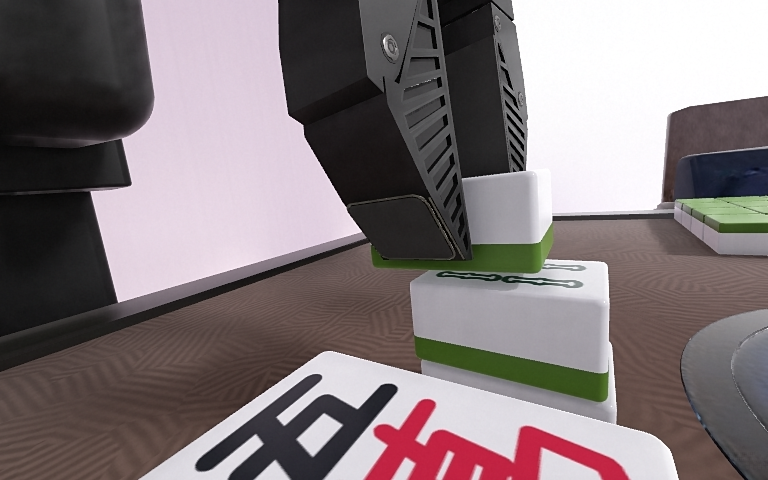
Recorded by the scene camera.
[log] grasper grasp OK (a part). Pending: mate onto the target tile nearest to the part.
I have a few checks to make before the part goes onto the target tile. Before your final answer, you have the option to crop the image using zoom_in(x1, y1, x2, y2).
zoom_in(240, 20, 700, 480)
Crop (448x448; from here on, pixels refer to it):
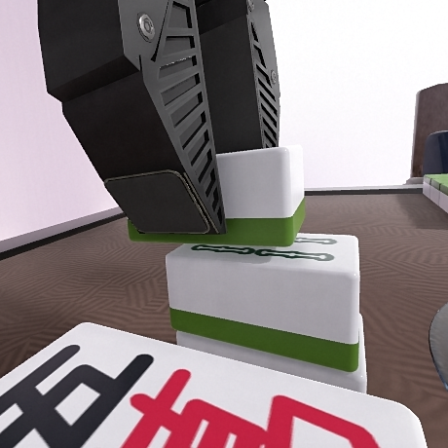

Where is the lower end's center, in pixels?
(217, 230)

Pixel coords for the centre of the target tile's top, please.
(260, 244)

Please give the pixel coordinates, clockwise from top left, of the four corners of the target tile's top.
(161, 254), (206, 228), (358, 234), (360, 274)

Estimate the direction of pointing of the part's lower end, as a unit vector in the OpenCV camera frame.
[0.12, 0.98, 0.16]

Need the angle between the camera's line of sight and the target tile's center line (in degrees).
74

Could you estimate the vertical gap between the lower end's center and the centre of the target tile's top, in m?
0.0034

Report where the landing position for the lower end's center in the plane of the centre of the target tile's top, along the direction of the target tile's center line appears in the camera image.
(218, 240)

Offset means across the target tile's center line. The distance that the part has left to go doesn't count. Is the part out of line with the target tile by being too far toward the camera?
No

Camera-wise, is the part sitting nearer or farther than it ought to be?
farther

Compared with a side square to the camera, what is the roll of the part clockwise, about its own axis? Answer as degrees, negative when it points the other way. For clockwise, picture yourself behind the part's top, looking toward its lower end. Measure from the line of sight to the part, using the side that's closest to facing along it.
19

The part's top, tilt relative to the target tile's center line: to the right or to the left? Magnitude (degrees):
1° left

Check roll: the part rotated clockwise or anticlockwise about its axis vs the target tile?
Anticlockwise

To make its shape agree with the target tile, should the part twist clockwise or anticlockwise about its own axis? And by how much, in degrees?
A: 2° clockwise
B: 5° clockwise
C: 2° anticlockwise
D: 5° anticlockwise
A
